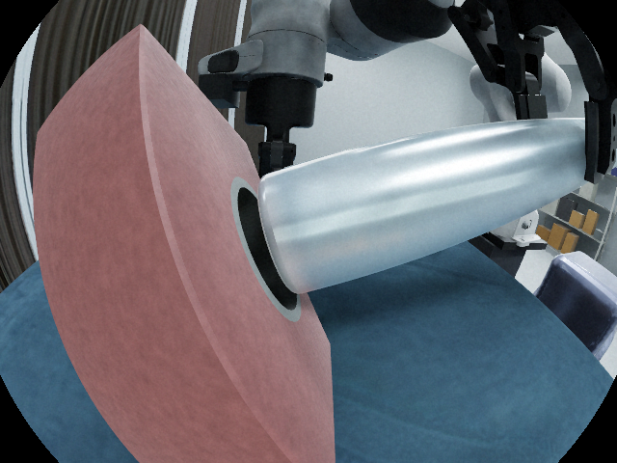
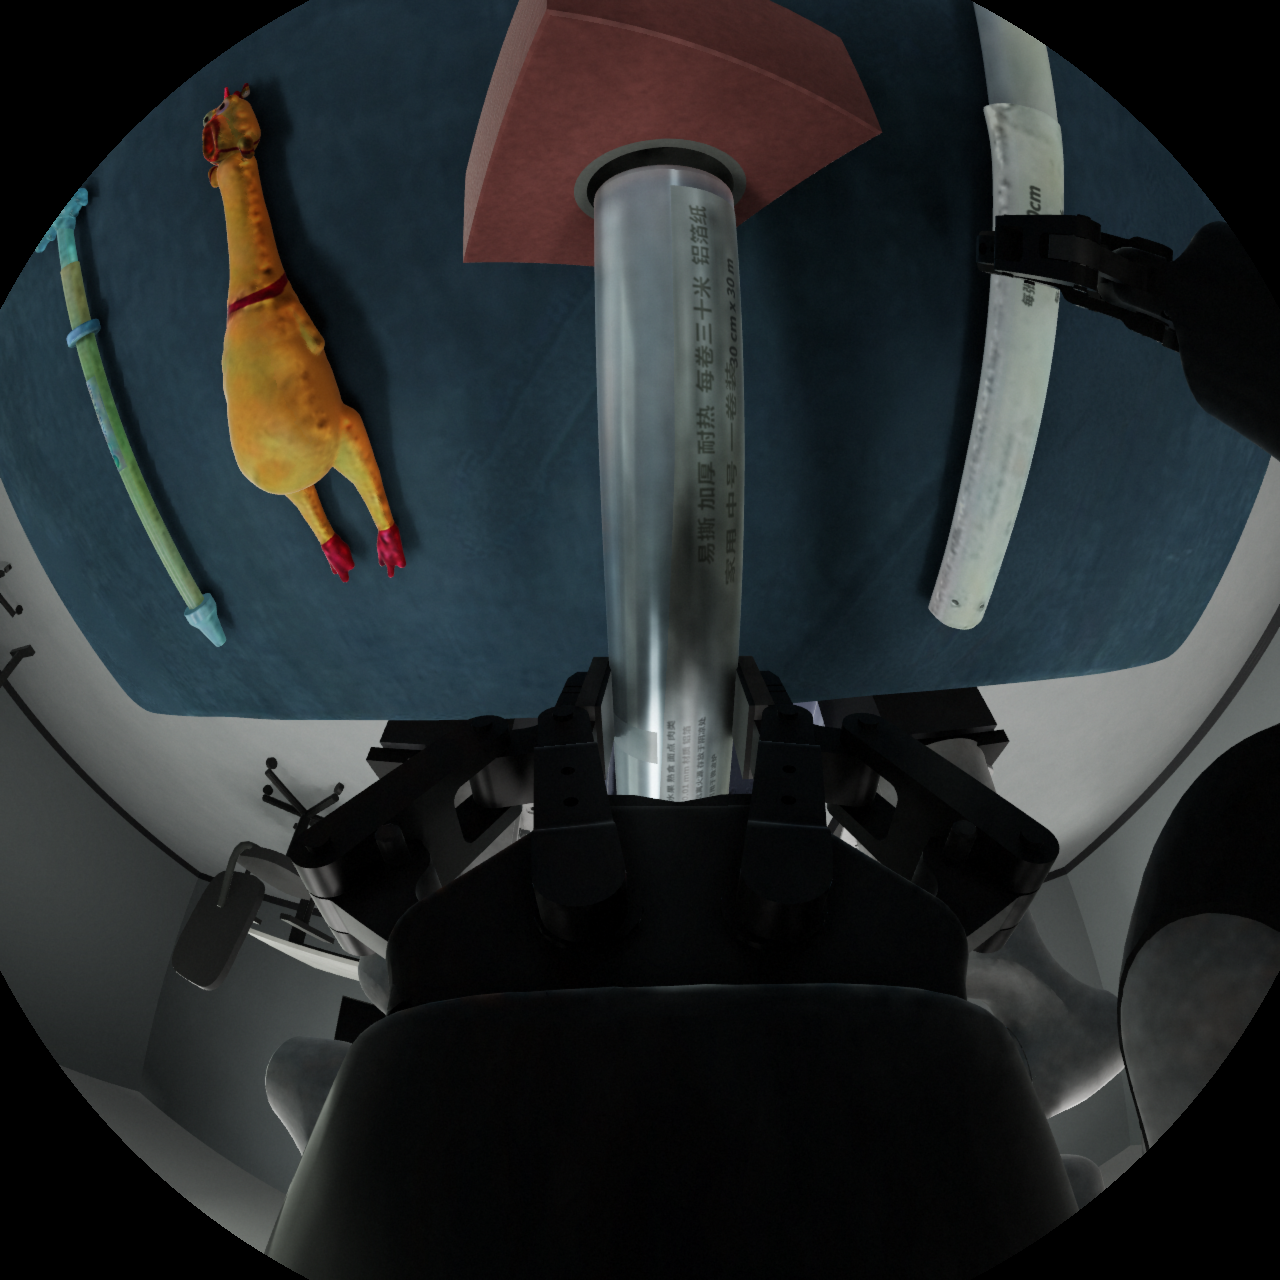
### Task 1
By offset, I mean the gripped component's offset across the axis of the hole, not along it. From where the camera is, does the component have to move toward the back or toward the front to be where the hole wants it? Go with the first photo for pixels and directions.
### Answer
back
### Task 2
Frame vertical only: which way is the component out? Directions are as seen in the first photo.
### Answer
Toward the top
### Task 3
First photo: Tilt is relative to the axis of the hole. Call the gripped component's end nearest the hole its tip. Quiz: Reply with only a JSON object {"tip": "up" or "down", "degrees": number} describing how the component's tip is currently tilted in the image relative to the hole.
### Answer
{"tip": "up", "degrees": 6.8}
